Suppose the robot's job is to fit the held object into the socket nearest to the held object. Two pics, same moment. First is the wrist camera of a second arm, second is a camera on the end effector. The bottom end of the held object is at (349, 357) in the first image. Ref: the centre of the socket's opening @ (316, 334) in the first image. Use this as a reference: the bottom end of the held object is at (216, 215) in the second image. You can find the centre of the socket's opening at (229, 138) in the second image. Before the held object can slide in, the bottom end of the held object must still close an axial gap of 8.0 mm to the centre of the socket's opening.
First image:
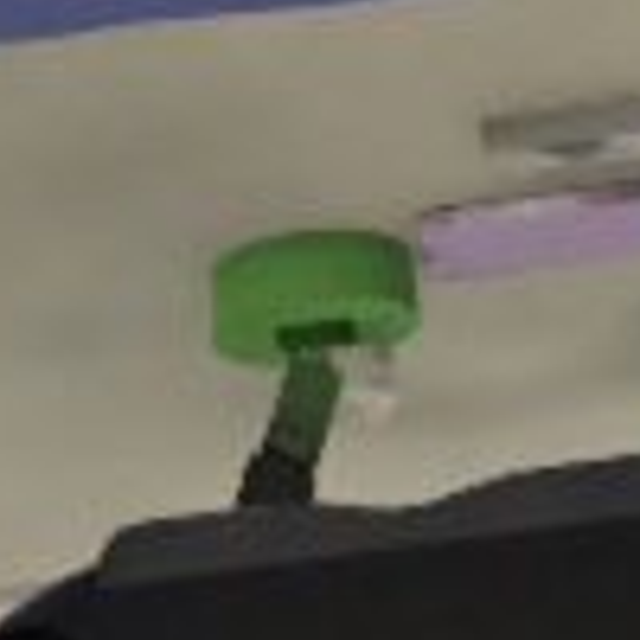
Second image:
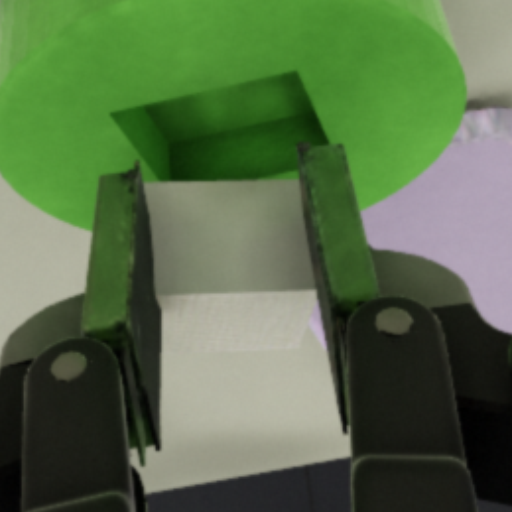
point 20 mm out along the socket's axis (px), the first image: (320, 389)
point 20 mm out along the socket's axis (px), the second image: (240, 240)
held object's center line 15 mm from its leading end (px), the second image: (223, 294)
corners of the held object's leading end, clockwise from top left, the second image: (142, 182), (305, 179), (280, 245), (134, 249)
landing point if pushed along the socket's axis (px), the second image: (212, 178)
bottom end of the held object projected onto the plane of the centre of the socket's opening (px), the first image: (347, 336)
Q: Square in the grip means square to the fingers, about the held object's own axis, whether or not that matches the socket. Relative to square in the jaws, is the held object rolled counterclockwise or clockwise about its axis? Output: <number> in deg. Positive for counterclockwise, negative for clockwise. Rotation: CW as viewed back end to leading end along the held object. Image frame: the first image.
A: -11.7
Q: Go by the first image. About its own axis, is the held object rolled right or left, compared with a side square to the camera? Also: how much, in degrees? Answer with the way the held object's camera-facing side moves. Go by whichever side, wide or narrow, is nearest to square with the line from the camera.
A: Hard to tell from this view: somewhere between 16.0° right and 57.0° right. I'd look again from closer, or from another side.
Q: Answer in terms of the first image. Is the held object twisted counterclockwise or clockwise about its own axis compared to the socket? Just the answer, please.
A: clockwise
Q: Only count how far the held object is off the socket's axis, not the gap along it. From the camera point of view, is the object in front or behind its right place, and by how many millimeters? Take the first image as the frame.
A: Behind, 6.2 mm
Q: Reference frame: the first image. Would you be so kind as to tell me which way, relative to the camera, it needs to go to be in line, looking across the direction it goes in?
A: Toward the camera
